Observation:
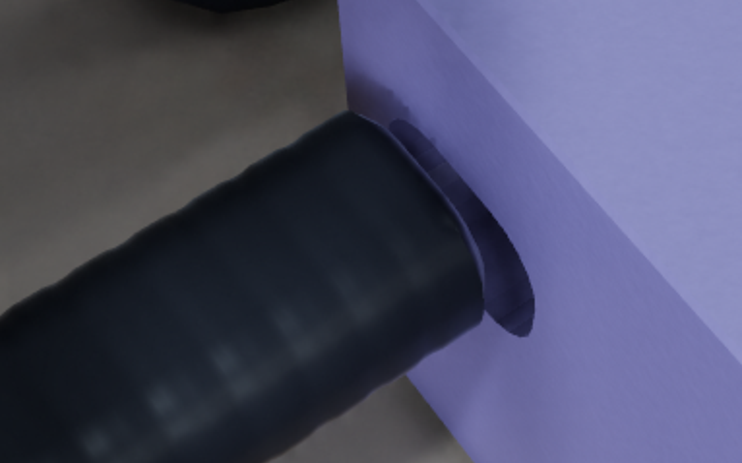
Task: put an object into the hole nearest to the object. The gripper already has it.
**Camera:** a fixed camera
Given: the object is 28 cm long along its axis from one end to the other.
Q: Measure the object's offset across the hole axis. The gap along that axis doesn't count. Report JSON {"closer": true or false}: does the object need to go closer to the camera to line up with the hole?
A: {"closer": false}

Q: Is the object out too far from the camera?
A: No

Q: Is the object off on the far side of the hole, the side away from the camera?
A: No

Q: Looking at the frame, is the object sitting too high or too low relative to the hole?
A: Too high
